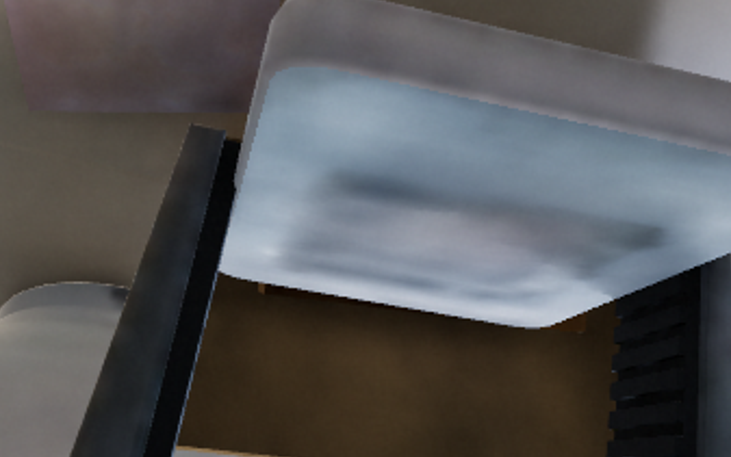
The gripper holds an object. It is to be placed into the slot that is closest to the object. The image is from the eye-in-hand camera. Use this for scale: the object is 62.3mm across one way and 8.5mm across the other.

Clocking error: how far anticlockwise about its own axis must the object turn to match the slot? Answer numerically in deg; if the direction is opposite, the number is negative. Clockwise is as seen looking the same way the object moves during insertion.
2

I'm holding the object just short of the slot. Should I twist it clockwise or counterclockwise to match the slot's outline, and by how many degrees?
Counterclockwise, 2 degrees.

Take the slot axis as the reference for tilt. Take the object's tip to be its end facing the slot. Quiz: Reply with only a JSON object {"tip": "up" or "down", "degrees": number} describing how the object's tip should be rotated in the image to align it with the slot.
{"tip": "up", "degrees": 7}

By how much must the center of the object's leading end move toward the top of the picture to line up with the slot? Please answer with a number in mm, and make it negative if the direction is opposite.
-1

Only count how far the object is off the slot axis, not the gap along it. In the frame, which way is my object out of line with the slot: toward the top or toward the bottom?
top

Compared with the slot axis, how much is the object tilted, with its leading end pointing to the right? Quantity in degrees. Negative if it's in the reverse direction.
-7

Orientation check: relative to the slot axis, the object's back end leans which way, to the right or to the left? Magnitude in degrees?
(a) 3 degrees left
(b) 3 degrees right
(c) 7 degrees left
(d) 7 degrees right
d
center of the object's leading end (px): (383, 282)
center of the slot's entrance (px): (426, 288)
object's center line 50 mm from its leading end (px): (465, 209)
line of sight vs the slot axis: 9 degrees

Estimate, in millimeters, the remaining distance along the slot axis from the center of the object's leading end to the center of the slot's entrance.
Hard to tell from nearly end-on: probably 1 to 19 mm. A side view would settle it.
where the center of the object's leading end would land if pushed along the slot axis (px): (381, 284)
